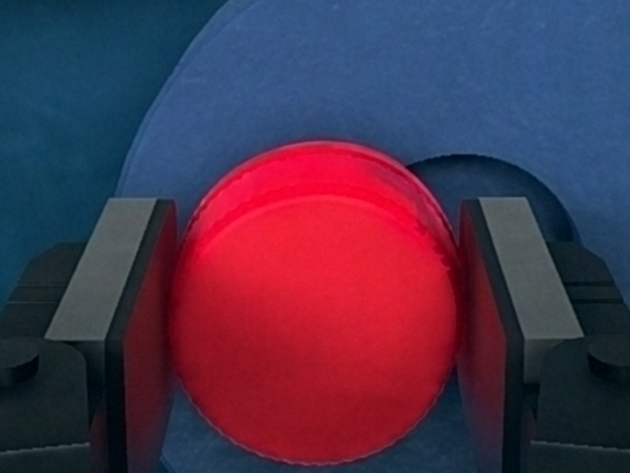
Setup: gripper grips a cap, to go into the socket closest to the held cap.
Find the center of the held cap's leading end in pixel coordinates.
(319, 276)
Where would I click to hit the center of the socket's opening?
(457, 280)
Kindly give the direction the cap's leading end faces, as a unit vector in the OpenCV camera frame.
[-0.01, -0.16, 0.99]
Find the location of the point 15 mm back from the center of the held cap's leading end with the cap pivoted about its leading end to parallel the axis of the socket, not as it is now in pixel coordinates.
(319, 320)
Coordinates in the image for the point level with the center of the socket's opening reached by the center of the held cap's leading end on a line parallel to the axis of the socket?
(318, 233)
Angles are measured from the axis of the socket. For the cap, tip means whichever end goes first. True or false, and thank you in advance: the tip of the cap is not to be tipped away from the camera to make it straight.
False
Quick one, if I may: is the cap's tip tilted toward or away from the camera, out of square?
Toward
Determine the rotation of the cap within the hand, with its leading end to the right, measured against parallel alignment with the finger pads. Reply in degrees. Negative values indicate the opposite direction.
0
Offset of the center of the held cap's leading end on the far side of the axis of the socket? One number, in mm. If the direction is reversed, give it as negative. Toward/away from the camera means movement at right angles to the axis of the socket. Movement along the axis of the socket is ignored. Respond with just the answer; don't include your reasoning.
-9.2
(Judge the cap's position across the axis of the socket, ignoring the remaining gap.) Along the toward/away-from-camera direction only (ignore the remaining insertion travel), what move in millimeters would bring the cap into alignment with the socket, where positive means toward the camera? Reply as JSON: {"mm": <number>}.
{"mm": -9.2}
